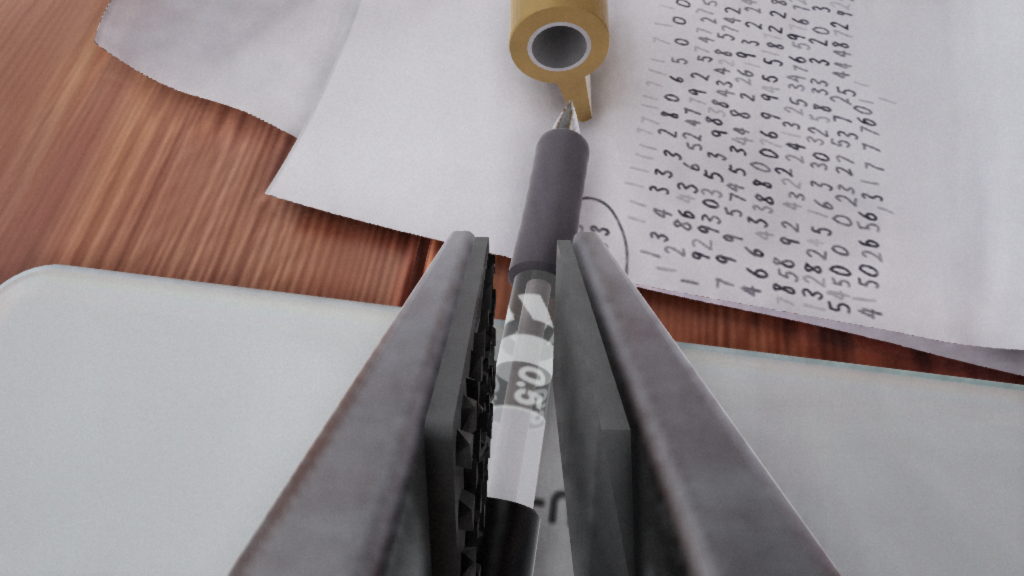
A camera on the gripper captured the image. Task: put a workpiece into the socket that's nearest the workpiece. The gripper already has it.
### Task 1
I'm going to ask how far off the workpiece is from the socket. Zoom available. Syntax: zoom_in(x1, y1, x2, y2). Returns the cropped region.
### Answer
zoom_in(370, 0, 670, 300)
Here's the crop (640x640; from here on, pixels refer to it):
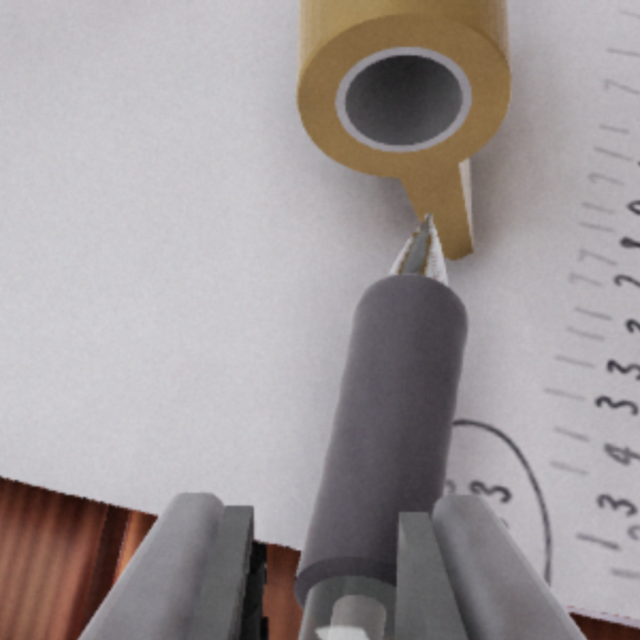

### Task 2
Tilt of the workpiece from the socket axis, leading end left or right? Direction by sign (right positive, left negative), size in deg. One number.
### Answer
7

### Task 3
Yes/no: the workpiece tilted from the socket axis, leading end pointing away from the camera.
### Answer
yes

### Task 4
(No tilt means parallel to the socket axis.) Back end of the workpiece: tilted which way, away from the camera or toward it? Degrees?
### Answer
Toward the camera, 12°

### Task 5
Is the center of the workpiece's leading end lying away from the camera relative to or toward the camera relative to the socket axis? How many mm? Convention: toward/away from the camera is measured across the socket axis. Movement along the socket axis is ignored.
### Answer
away, 6.9 mm

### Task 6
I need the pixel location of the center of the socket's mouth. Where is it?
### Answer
(403, 102)

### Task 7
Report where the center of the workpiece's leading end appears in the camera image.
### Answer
(429, 215)

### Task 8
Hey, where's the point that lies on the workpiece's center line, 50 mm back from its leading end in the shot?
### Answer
(365, 576)

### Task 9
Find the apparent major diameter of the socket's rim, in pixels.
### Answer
118 px

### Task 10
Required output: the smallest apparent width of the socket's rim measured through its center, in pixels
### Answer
90 px

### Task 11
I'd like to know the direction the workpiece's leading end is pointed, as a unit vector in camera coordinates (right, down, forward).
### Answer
[0.17, -0.82, 0.55]

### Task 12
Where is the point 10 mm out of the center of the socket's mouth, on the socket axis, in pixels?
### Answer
(404, 174)

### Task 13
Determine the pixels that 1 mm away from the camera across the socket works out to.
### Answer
7.1

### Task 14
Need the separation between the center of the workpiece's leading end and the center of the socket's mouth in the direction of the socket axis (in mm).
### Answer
9.6 mm

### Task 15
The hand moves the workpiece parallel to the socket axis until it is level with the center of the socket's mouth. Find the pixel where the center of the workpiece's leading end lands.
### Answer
(427, 147)
